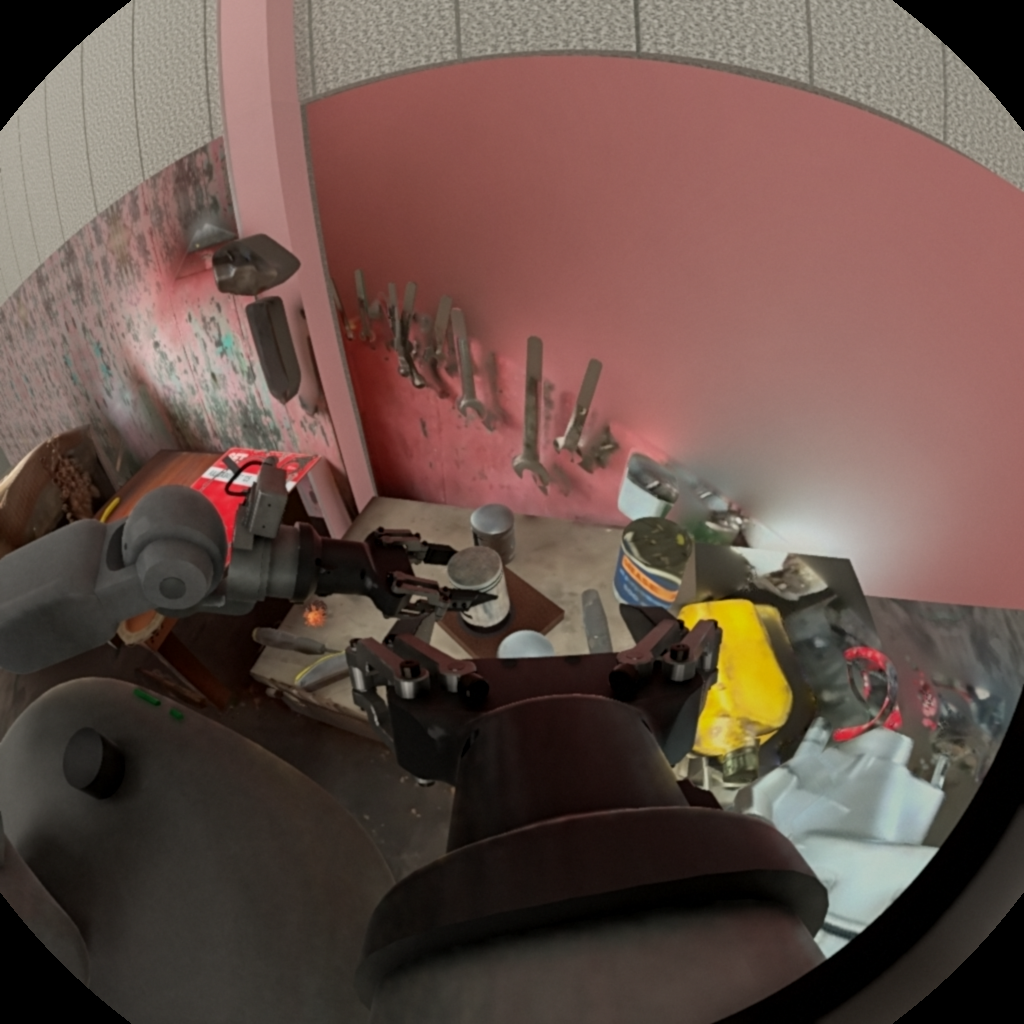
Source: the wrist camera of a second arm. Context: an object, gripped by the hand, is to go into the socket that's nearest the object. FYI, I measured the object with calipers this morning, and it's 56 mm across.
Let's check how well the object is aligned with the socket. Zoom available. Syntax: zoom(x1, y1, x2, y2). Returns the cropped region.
zoom(410, 540, 550, 680)
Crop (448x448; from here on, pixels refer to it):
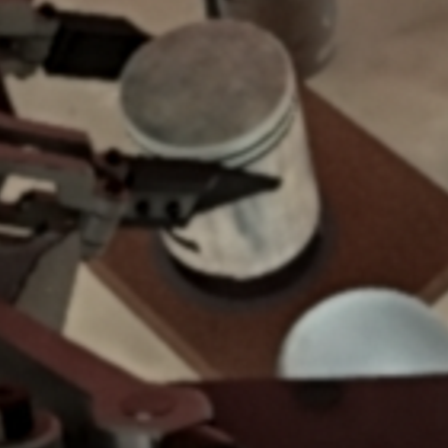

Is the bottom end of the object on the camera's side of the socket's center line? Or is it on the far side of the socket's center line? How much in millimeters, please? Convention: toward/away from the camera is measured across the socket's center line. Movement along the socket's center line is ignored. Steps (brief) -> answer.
Lower end at (239, 212), socket at (243, 234)
Gap along the axis ≈ 36.0 mm
Pushed straight in, it lands at (247, 269)
Its miss has a component of 34.5 px towards the camera
Scale that way ≈ 2.17 px/mm
Offset = 34.5 / 2.17 = 15.9 mm
Answer: Camera's side, 15.9 mm

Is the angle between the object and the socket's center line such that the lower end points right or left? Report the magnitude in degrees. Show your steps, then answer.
Lower end at (239, 212)
50 mm back along its center line: (214, 121)
If it were straight, that would be at (225, 120)
The difference has a component of 11.5 px left
At about 3.08 px/mm, that's 11.5 / 3.08 = 3.7 mm
Its upper end leans asin(3.7 / 50) = 4° that way, so its lower end points right
Answer: Right, 4°

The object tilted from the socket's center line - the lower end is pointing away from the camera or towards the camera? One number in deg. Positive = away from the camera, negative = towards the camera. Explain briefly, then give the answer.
Lower end at (239, 212)
50 mm back along its center line: (214, 121)
If it were straight, that would be at (225, 120)
The difference has a component of 1.5 px away from the camera
At about 2.33 px/mm, that's 1.5 / 2.33 = 0.6 mm
Its upper end leans asin(0.6 / 50) = 1° that way, so its lower end points towards the camera
Answer: -1
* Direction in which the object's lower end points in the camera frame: [0.11, 0.75, 0.65]
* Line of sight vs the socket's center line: 36°
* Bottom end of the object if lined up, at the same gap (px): (235, 176)
